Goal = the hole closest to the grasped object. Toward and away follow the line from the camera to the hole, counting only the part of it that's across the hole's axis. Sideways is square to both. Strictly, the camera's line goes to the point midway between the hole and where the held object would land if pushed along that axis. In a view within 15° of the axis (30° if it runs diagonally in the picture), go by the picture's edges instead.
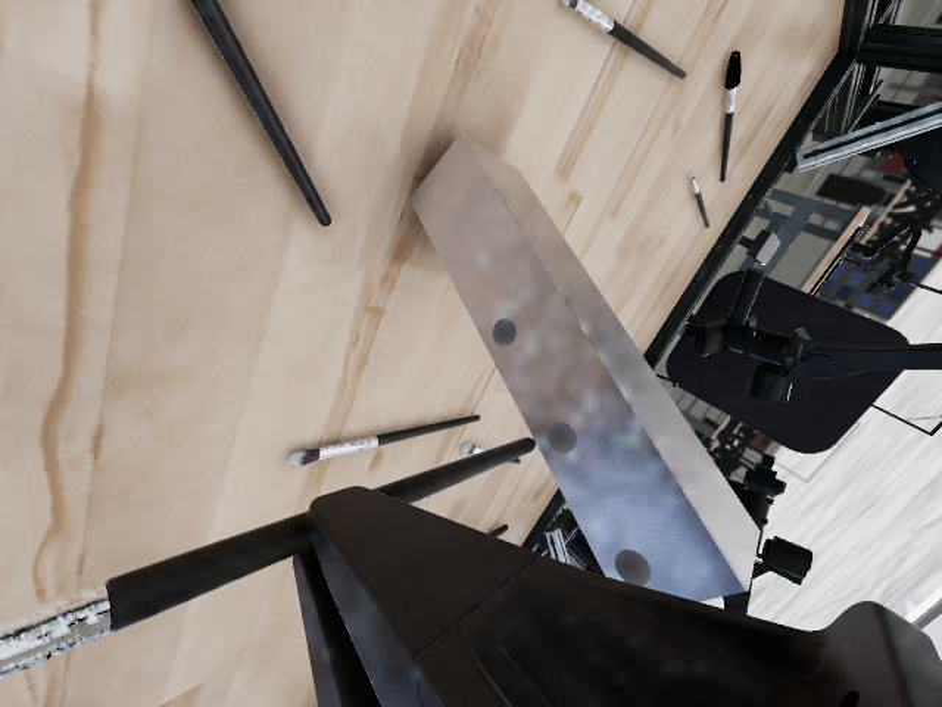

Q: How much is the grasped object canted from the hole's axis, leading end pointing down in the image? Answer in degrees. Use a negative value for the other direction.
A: -1
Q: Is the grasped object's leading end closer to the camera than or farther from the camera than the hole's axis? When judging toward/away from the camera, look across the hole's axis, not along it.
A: Farther
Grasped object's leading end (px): (531, 443)
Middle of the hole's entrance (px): (561, 437)
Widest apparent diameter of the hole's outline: 33 px
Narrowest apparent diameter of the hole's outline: 28 px
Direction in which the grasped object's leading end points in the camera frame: [0.62, -0.02, 0.78]
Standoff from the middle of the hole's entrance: 3.0 mm
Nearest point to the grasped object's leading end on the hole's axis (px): (557, 439)
